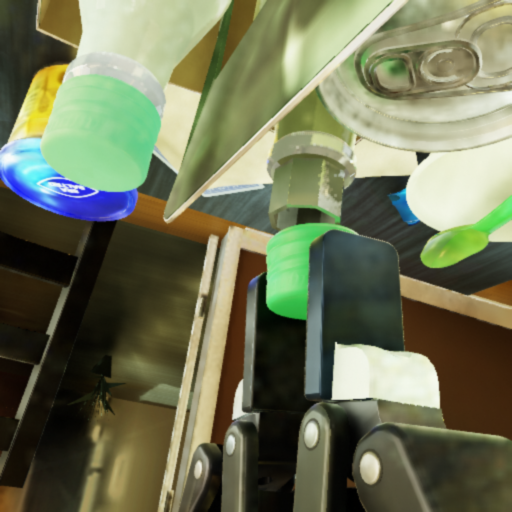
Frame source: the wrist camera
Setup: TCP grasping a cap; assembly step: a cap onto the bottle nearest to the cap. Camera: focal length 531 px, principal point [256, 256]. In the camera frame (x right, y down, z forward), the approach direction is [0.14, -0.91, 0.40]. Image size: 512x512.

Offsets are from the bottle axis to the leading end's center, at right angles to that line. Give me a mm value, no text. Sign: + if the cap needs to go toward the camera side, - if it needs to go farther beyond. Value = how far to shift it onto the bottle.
-2.7
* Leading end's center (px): [315, 241]
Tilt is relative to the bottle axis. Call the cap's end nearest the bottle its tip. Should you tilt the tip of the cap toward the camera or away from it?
away
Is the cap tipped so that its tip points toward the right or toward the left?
Its tip points toward the left.
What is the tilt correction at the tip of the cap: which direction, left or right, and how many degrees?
Right, 6°
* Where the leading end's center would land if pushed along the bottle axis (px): [318, 219]
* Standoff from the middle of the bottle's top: 6.6 mm
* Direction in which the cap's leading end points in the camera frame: [0.03, -0.93, 0.37]
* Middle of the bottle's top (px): [304, 222]
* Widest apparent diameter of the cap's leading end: 98 px
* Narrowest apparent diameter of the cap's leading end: 38 px
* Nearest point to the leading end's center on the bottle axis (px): [302, 244]
